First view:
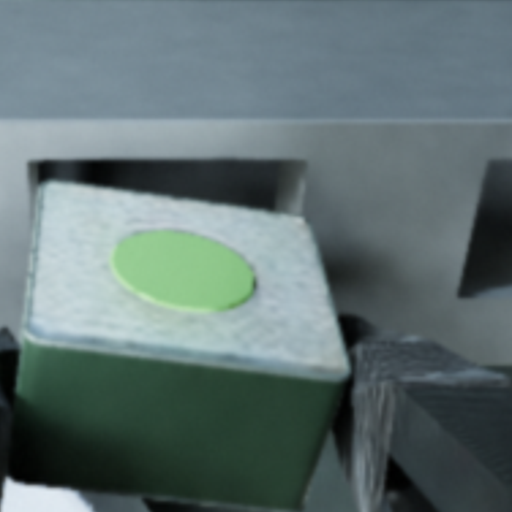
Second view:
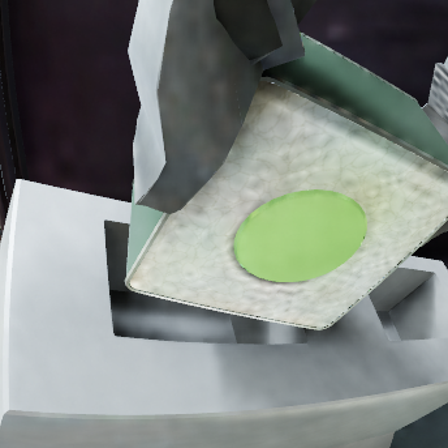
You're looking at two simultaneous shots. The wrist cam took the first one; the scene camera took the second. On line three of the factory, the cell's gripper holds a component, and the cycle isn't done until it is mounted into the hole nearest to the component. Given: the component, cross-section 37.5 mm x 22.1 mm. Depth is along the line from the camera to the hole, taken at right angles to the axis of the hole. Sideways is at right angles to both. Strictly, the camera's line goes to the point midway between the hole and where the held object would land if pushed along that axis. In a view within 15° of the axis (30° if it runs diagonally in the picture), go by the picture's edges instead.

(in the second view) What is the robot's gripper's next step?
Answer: Twist the component 9° counterclockwise, as seen from its back end. Move the component 1 mm farther from the camera. Then slide it straight in.

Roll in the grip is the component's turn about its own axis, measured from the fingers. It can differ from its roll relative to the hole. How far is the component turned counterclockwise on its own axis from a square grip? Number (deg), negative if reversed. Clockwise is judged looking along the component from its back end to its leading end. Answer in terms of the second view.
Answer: -9

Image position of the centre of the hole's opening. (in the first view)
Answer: (165, 232)

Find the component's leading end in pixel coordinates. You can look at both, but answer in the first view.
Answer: (162, 263)

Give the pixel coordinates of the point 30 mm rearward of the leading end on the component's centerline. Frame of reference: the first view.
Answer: (170, 391)

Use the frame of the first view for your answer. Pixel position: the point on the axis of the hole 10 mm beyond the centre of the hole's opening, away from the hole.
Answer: (168, 268)

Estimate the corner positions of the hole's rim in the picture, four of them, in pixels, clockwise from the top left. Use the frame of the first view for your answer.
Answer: (27, 159), (307, 158), (291, 299), (34, 300)

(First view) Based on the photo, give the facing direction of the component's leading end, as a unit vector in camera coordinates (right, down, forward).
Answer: [0.00, -0.61, 0.79]

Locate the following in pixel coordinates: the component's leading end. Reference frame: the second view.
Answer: (227, 262)

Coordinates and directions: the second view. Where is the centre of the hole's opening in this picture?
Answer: (209, 285)

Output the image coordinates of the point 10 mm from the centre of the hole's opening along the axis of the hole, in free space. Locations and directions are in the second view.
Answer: (235, 254)

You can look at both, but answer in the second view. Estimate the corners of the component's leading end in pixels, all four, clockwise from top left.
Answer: (129, 188), (300, 242), (324, 331), (121, 289)

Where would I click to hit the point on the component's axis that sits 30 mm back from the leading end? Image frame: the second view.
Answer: (329, 133)

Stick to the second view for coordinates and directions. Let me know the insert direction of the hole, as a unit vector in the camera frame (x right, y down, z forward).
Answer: [-0.52, 0.67, 0.53]

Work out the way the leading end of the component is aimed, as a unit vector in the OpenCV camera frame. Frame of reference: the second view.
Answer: [-0.51, 0.68, 0.53]

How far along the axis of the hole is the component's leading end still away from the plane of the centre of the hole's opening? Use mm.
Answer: 8 mm

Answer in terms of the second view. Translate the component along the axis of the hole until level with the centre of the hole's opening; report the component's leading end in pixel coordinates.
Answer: (206, 287)

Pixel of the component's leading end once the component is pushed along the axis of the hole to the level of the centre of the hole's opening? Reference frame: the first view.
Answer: (160, 234)
